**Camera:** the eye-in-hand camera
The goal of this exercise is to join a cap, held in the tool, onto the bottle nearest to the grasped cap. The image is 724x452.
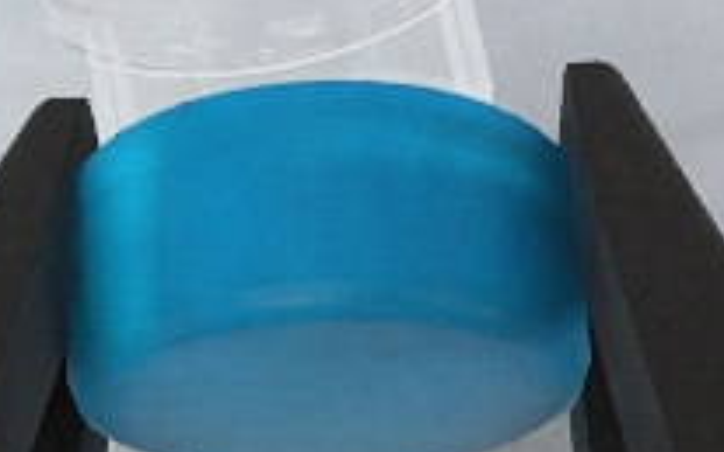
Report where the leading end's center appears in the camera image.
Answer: (323, 195)
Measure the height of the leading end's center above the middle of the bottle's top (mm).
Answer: 3
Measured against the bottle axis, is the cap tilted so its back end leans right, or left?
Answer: left
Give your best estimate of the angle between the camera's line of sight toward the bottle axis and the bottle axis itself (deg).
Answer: 71
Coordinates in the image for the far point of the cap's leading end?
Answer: (337, 290)
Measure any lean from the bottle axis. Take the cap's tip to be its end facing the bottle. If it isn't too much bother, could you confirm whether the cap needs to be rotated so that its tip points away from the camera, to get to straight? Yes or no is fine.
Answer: No
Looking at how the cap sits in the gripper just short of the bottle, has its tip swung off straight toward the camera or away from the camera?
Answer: Its tip has swung 8° away from the camera.
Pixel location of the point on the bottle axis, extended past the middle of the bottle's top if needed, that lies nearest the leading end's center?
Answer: (314, 198)
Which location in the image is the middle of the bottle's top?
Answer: (305, 152)
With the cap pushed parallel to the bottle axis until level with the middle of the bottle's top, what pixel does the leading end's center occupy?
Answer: (314, 149)
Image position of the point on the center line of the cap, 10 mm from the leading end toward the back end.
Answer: (328, 341)
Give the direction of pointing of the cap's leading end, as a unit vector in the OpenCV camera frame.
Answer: [-0.03, -0.85, 0.52]
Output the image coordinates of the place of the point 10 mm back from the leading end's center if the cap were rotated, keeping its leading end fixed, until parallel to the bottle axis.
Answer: (353, 344)
